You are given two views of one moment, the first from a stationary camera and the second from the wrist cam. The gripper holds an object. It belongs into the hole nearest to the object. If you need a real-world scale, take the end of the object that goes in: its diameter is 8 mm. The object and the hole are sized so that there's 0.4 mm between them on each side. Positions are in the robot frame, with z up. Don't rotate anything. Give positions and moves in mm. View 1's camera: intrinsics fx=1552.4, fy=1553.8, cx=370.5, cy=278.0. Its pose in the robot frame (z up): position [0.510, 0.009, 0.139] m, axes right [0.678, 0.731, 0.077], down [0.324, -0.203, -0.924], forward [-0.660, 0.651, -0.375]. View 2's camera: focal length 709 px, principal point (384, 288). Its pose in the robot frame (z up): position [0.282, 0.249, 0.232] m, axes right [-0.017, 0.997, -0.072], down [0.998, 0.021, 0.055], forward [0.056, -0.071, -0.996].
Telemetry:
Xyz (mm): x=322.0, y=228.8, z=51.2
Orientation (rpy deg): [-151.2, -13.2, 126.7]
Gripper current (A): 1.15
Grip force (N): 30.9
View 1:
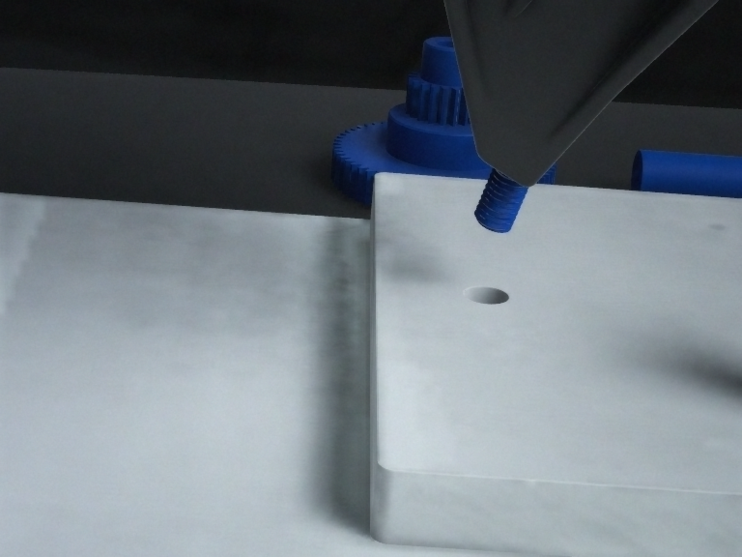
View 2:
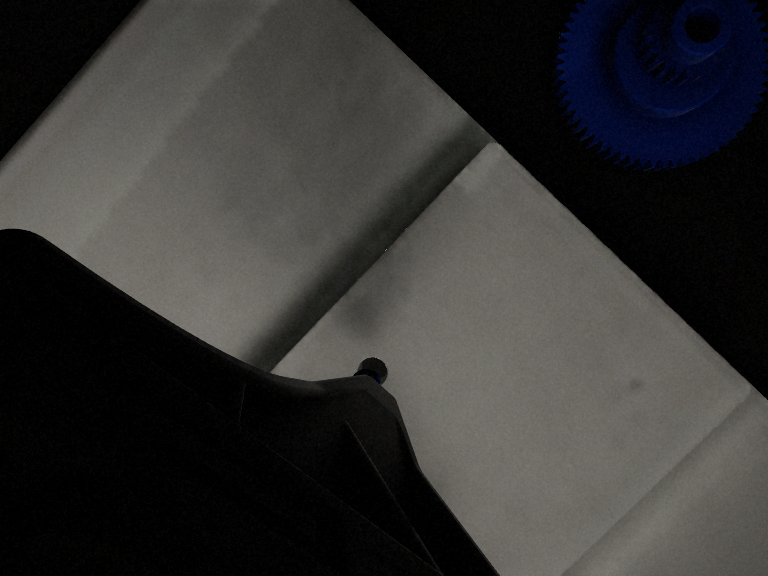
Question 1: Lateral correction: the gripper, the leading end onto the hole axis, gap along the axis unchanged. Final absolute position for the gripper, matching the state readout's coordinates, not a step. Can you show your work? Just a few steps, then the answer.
Now at x=322.0, y=228.8, z=51.2
Move by x=0.3, y=0.3, z=0.0
x: 322.0 + 0.3 = 322.3
y: 228.8 + 0.3 = 229.1
z: 51.2 + 0.0 = 51.2
Answer: x=322.3, y=229.1, z=51.2
